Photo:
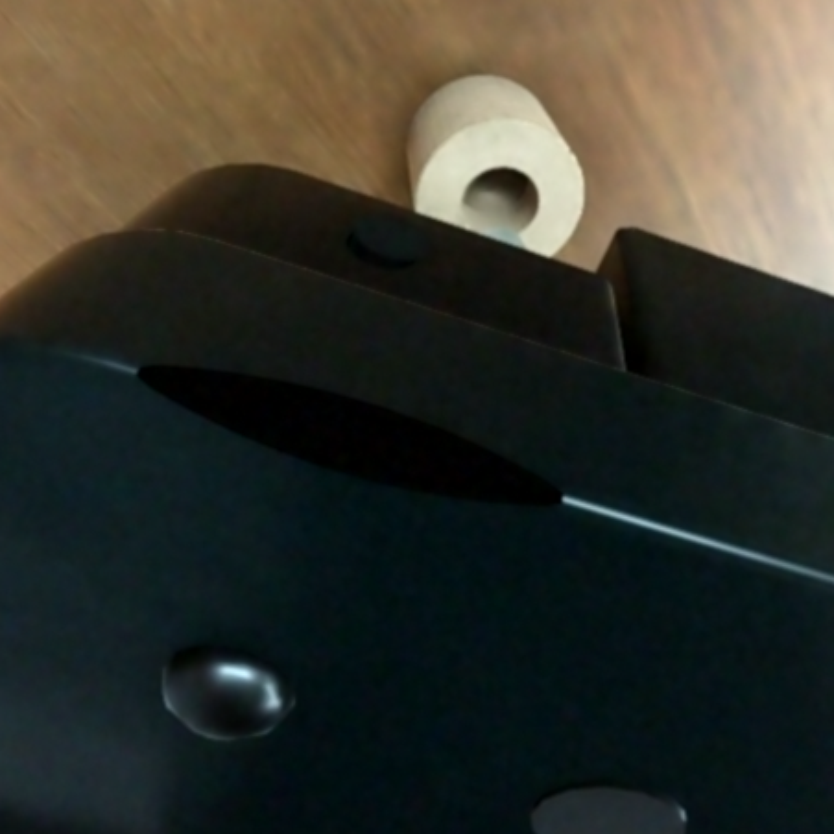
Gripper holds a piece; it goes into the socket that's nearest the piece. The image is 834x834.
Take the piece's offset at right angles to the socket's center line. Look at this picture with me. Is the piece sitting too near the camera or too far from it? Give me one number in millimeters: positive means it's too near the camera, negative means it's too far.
-6.2 mm

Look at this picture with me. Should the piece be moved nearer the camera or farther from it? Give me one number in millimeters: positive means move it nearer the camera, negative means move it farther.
+6.2 mm

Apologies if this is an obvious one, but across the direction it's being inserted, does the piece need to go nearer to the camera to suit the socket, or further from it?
nearer

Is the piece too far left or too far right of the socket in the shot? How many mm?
Left, 4.4 mm

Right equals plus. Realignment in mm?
4.4 mm
